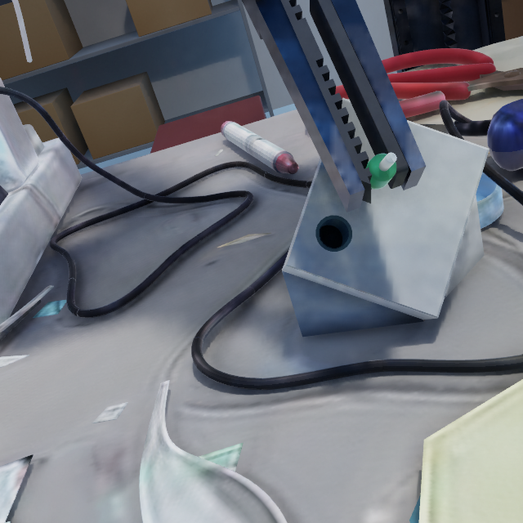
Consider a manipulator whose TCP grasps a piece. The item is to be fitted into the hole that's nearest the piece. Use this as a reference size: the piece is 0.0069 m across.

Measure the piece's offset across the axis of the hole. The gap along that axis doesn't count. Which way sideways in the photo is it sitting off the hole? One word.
right
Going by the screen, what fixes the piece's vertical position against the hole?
Bring it lower
